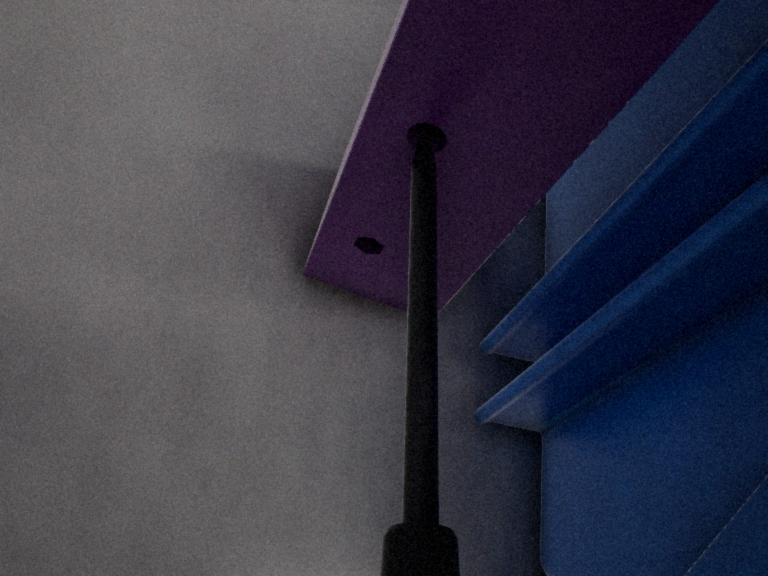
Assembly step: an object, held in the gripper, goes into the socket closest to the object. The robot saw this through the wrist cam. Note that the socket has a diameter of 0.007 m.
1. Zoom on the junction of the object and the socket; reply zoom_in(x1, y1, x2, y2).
zoom_in(320, 100, 500, 280)
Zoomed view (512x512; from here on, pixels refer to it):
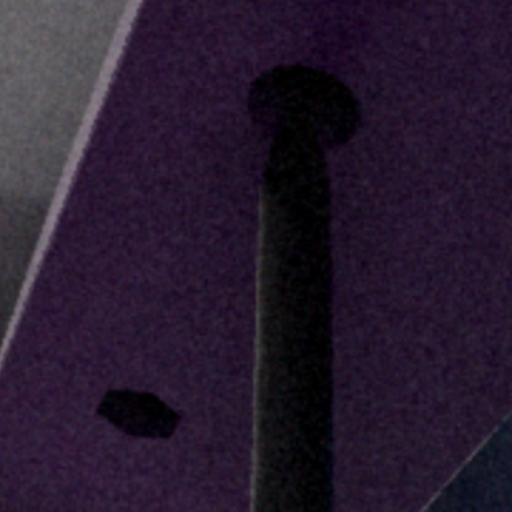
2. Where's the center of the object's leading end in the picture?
(296, 119)
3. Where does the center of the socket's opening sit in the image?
(303, 109)
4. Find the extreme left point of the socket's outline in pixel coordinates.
(246, 93)
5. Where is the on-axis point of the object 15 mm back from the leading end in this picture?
(294, 303)
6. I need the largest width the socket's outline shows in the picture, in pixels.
117
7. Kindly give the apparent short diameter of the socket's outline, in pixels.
82
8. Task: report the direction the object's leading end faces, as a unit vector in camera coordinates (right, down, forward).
[0.04, -0.80, 0.59]
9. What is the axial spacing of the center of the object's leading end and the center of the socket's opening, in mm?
0.7
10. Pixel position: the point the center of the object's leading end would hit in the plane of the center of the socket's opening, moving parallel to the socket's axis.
(298, 110)
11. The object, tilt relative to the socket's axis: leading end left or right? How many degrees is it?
10° left
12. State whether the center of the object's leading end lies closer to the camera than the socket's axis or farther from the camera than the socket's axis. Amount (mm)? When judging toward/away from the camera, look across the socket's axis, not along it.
0.2 mm farther
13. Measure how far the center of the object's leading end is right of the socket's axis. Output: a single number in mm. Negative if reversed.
-0.3
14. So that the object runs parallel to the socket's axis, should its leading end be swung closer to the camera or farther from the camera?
Closer
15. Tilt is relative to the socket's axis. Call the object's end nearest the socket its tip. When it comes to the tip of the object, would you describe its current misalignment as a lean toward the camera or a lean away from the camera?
Away
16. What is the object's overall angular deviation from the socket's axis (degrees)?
12
